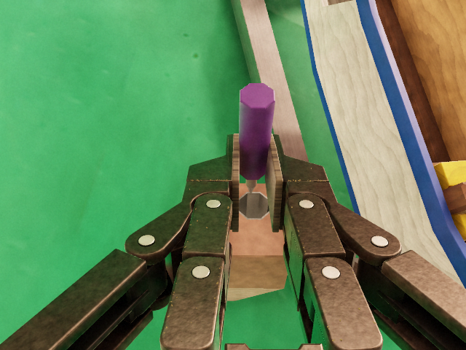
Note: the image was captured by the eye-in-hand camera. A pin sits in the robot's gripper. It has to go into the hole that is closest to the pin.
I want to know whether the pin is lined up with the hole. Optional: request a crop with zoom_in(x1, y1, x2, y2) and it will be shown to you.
zoom_in(180, 130, 300, 250)
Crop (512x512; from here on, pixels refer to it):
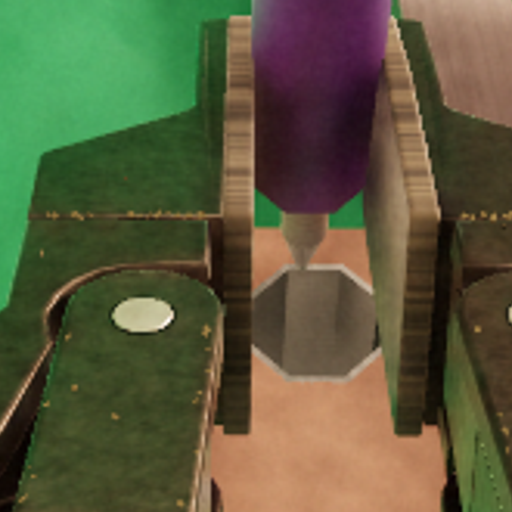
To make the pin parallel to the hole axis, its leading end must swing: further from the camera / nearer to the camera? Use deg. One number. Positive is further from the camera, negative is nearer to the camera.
-5
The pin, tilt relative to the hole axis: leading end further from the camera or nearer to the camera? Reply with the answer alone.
Further
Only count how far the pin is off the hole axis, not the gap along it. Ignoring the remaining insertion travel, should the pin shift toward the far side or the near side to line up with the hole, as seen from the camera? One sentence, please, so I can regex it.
It should shift toward the near side.
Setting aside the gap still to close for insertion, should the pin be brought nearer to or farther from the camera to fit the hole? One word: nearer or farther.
nearer
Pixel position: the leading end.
(301, 259)
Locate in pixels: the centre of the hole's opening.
(315, 322)
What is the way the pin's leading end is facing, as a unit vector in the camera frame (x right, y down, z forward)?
[0.00, 0.54, 0.84]
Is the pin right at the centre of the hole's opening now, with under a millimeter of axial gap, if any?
Yes
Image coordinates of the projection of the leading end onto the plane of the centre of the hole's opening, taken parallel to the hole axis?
(301, 262)
